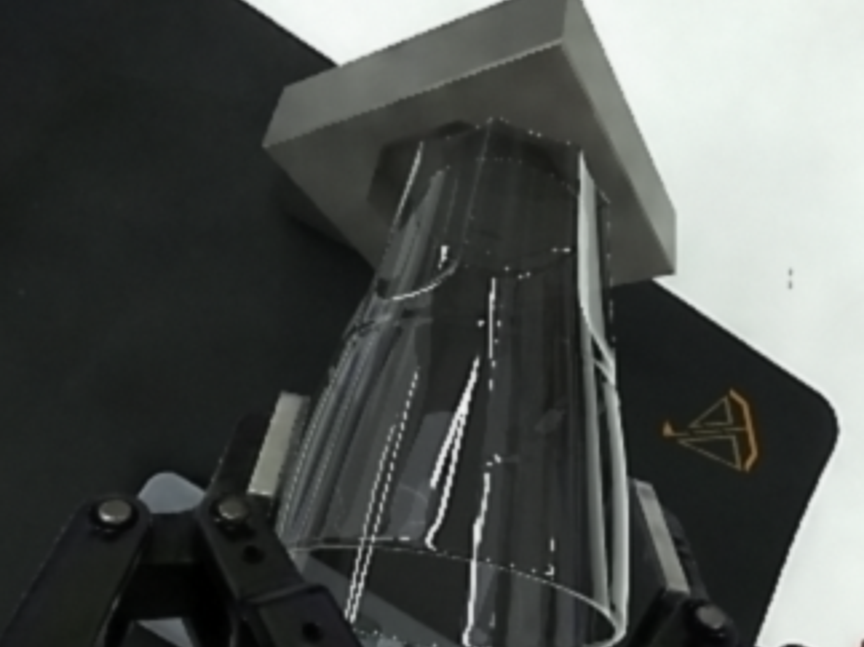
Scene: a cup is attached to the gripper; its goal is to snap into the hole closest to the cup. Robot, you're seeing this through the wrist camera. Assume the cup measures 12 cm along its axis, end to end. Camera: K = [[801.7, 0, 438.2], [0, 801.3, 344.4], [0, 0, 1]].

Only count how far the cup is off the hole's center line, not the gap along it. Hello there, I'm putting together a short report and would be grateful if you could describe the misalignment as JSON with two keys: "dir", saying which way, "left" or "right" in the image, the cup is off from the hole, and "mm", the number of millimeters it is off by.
{"dir": "right", "mm": 9.6}
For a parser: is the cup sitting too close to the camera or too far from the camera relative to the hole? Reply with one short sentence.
It is too close to the camera.
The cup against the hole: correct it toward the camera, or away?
away
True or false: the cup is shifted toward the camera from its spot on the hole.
True
